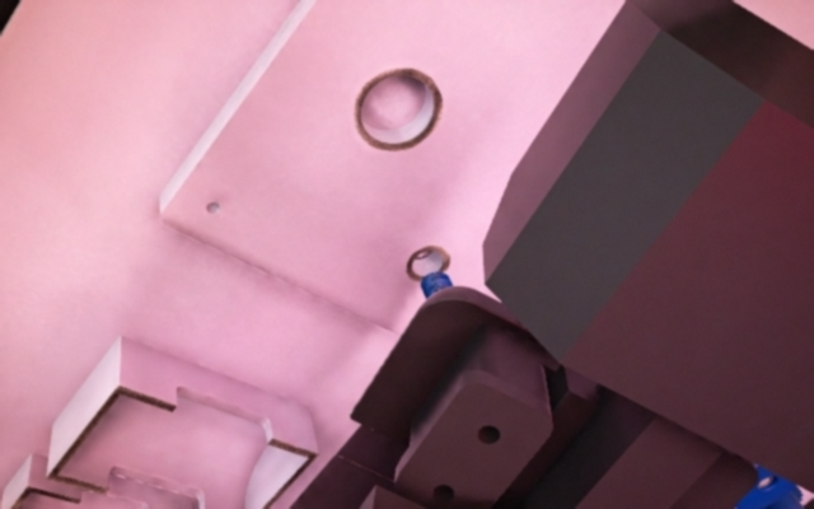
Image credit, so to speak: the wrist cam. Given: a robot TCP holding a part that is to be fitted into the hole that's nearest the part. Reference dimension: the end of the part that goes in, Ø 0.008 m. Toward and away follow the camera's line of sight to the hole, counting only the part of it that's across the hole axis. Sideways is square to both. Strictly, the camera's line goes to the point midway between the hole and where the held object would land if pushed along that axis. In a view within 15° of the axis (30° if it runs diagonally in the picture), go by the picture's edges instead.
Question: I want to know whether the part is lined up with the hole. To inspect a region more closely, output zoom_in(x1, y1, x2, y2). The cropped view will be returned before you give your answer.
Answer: zoom_in(380, 200, 510, 330)
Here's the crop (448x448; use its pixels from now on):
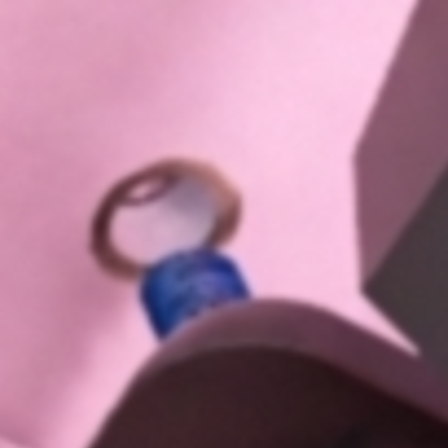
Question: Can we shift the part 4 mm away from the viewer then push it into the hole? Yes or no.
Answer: Yes. It's already straight, so go ahead.
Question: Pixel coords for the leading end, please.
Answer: (189, 286)
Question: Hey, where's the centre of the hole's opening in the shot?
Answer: (165, 222)
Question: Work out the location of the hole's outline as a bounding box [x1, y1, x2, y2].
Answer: [110, 175, 220, 268]
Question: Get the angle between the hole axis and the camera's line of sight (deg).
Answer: 40.1
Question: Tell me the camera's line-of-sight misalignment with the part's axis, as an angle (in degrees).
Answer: 41.1
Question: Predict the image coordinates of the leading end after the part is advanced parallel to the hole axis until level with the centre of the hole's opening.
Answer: (146, 193)
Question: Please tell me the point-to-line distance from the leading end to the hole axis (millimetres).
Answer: 4
